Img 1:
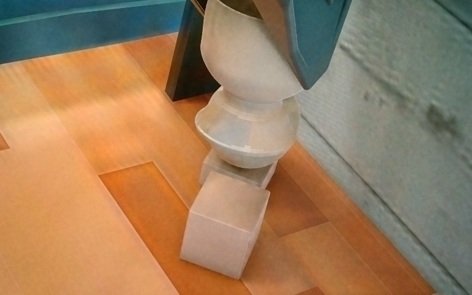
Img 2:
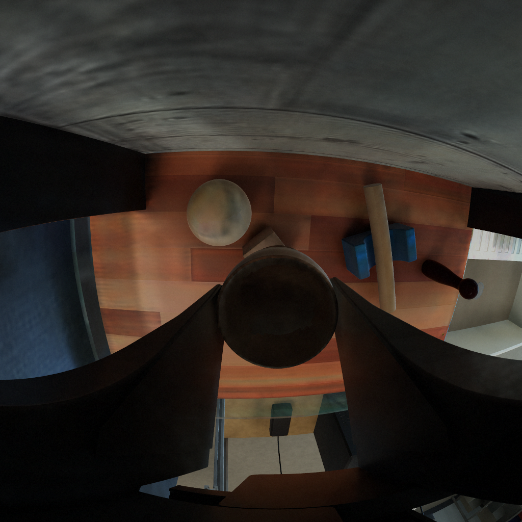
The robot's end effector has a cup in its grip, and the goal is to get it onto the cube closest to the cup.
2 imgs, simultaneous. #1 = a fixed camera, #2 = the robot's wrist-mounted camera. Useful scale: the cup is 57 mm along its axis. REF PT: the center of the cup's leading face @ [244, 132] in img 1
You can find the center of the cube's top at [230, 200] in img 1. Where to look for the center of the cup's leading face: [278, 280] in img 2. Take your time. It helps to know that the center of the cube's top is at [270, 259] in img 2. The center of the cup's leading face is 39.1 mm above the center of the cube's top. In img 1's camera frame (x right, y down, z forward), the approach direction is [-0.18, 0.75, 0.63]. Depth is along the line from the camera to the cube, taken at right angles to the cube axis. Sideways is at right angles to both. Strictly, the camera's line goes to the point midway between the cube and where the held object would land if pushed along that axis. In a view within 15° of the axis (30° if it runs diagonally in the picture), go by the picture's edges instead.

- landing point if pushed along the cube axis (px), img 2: [270, 261]
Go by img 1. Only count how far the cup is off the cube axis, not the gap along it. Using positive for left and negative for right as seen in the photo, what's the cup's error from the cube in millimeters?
+1 mm
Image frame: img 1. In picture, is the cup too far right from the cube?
No
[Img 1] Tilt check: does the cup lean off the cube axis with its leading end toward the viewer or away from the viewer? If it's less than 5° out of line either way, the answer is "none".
toward
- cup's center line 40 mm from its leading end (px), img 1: [263, 41]
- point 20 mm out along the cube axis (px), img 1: [239, 165]
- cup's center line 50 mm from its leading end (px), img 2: [277, 310]
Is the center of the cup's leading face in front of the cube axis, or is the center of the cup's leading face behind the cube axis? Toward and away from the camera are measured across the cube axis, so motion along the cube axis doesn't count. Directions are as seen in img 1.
in front
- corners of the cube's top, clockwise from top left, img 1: [211, 169], [271, 191], [250, 233], [187, 209]
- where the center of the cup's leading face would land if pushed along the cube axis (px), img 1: [227, 201]
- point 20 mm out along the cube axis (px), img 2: [274, 267]
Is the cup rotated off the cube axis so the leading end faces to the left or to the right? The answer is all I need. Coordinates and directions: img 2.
right
